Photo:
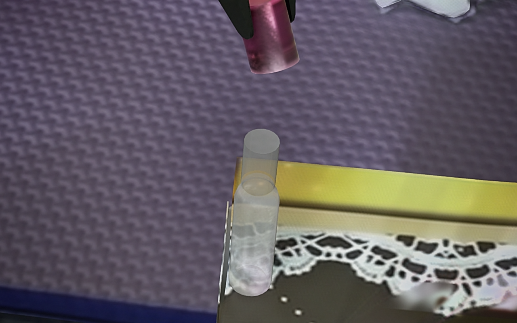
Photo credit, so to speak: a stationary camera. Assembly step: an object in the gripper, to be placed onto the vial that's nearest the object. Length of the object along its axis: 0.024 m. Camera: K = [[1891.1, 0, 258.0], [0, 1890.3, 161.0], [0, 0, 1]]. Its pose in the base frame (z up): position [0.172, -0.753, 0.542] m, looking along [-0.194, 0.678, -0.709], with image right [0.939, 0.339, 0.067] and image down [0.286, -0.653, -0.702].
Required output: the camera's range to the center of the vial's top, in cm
66.2 cm

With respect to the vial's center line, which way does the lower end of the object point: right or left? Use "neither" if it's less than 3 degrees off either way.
right

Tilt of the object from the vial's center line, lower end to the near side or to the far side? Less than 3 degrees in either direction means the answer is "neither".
near side

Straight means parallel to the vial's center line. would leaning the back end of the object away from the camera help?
no

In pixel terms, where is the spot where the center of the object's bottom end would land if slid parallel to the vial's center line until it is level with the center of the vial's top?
[267, 140]

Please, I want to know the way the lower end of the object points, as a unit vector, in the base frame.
[0.43, -0.31, -0.85]

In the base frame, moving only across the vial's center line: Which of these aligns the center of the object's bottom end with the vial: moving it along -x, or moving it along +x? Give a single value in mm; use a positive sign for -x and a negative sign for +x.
1.8

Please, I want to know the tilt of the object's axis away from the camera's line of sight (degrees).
75 degrees

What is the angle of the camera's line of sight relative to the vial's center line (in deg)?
45 degrees

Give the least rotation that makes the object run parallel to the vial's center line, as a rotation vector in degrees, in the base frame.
[19, 26, 0]

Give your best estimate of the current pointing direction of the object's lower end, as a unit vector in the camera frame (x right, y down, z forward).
[0.24, 0.92, 0.31]

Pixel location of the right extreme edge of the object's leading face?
[299, 59]

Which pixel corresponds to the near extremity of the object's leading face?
[270, 73]

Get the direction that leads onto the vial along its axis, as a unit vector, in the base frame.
[0.00, 0.00, -1.00]

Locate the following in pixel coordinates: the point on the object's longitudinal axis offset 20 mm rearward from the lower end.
[261, 9]

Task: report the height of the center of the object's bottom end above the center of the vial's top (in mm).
35.9 mm

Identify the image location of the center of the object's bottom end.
[275, 65]

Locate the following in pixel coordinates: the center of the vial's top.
[262, 141]
